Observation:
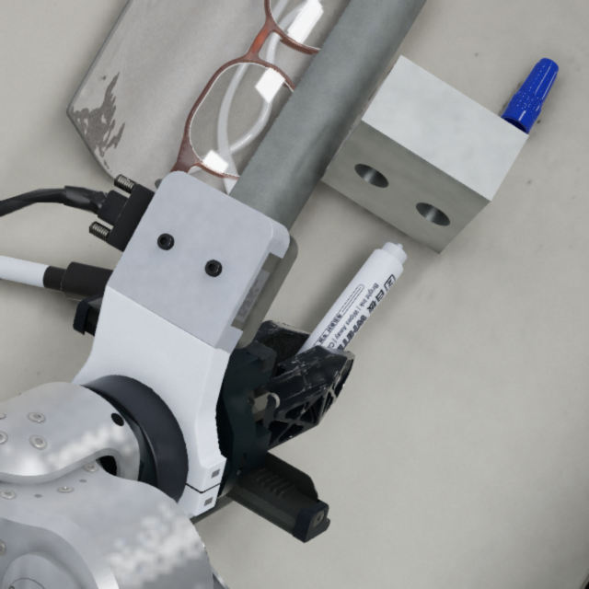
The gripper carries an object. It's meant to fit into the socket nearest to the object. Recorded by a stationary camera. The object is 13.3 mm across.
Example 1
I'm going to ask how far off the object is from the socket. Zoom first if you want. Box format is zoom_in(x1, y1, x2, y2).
zoom_in(300, 150, 540, 390)
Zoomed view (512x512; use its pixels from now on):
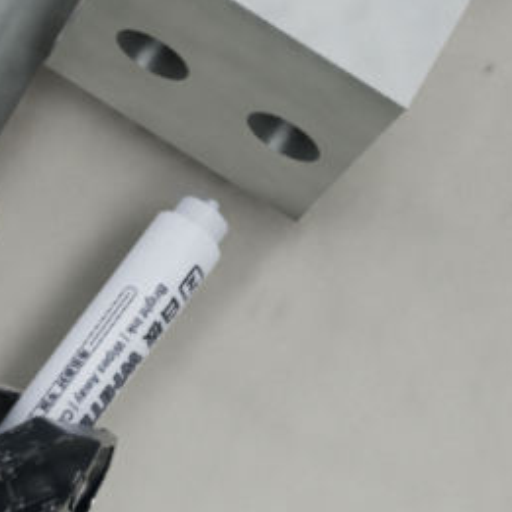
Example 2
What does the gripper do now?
Tilt the object's rear end 6° right, pivoting on its leading end. Move the object 4.6 mm right and 6.3 mm farther from the camera. Then slide it straight in.
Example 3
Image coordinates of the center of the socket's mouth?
(283, 137)
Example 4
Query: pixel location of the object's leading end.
(215, 201)
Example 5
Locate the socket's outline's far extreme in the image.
(275, 150)
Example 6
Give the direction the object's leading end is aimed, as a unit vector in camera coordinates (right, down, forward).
[0.58, -0.76, 0.31]
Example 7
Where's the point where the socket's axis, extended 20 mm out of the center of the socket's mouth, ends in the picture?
(230, 226)
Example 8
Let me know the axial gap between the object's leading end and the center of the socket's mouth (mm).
19.8 mm
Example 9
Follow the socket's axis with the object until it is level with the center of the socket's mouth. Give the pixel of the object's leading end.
(268, 112)
